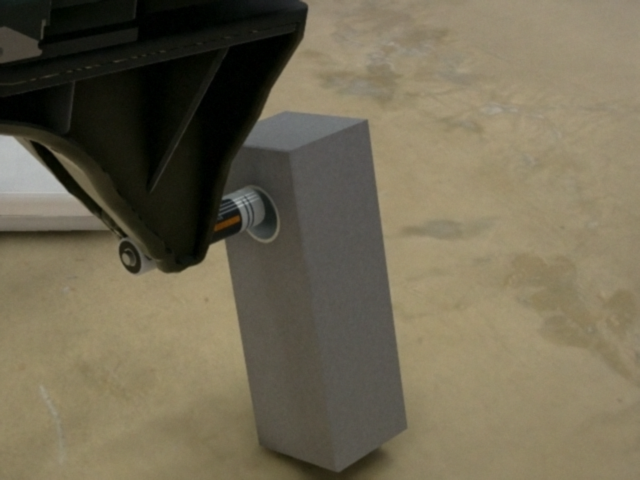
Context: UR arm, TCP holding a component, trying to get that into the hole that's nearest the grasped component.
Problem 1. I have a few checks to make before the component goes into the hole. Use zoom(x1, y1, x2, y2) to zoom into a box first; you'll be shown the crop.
zoom(180, 100, 330, 250)
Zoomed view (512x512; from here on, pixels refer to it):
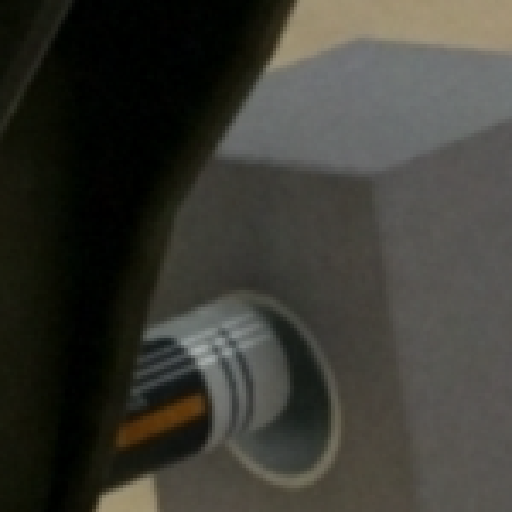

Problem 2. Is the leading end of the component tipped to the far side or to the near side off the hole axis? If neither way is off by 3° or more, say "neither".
neither

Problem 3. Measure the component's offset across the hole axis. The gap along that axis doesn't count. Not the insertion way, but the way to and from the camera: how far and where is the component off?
1.0 mm too close to the camera

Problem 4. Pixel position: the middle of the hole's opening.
x=267, y=389

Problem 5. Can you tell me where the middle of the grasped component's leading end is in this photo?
x=248, y=360

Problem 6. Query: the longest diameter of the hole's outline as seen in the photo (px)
184 px

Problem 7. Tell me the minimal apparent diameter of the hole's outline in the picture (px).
114 px

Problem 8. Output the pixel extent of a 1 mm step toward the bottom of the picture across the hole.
12.6

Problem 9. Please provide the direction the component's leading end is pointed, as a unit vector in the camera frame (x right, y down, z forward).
[0.69, -0.32, 0.64]

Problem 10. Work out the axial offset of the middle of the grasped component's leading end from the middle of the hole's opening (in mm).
1.4 mm

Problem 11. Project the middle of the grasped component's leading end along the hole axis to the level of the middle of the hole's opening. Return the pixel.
x=261, y=354
